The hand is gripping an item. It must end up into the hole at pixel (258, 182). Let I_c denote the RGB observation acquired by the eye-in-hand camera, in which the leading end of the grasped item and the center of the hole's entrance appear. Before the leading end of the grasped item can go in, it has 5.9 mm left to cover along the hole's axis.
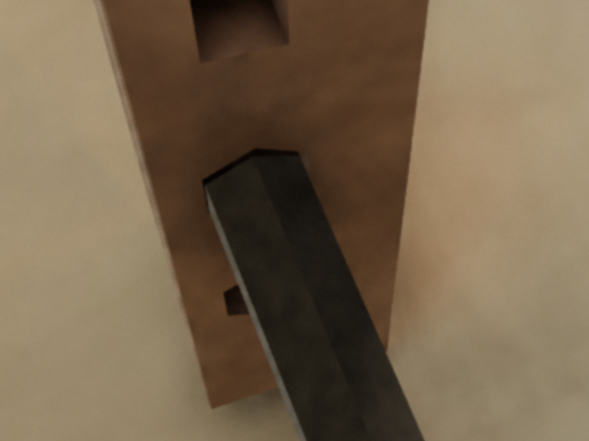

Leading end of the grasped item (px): (253, 183)
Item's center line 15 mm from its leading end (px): (313, 325)
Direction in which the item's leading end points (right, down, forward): [-0.43, -0.84, 0.34]
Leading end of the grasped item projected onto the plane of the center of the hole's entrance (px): (236, 134)
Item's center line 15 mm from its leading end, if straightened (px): (303, 321)
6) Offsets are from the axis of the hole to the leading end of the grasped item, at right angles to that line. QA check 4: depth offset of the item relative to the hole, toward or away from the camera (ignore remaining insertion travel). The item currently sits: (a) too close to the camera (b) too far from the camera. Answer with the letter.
a
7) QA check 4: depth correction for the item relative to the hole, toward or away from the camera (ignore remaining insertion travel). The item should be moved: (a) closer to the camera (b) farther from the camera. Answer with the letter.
b
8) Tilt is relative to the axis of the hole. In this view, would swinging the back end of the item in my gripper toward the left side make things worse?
No
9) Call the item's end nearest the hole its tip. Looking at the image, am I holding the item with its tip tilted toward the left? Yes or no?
Yes
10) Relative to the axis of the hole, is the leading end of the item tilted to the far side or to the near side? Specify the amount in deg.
Near side, 7°
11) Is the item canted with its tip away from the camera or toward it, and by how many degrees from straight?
Tip toward the camera, 7°
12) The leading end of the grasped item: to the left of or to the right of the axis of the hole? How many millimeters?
0 mm
